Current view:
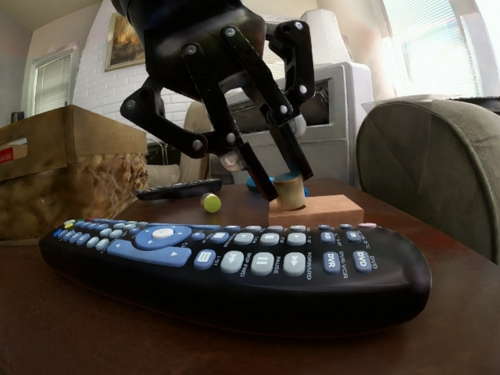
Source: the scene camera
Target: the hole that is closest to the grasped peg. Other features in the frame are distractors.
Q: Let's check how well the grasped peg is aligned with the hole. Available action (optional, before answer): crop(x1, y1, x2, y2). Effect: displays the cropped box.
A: crop(250, 130, 350, 230)
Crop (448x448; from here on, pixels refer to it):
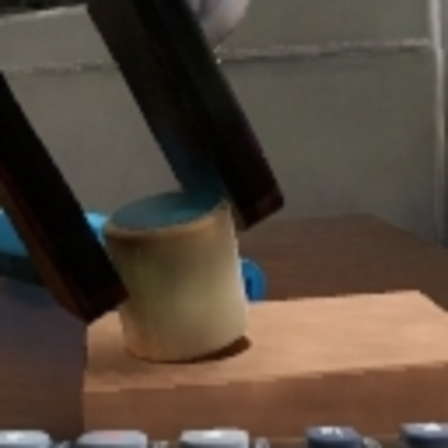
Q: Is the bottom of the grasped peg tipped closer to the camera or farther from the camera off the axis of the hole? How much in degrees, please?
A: 9 degrees farther
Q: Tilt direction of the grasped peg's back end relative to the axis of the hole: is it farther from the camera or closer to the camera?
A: closer
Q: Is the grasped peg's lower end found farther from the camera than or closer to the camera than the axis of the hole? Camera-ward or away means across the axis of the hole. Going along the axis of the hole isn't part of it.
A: closer
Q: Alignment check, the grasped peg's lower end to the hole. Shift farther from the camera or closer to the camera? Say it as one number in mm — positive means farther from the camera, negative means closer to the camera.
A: 3.3
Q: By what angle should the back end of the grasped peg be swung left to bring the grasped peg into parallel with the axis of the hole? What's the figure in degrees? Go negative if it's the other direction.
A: -8
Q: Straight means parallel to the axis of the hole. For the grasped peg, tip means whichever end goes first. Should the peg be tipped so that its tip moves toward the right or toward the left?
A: Its tip should move toward the left.
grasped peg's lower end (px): (188, 333)
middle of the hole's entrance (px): (187, 345)
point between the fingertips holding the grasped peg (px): (166, 255)
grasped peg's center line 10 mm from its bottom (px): (175, 269)
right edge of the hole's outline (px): (251, 342)
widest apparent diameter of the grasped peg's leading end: 126 px
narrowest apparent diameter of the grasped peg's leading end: 51 px
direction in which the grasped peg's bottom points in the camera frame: [0.25, 0.92, 0.29]
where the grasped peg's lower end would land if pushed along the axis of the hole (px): (188, 351)
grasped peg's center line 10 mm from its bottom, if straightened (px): (184, 265)
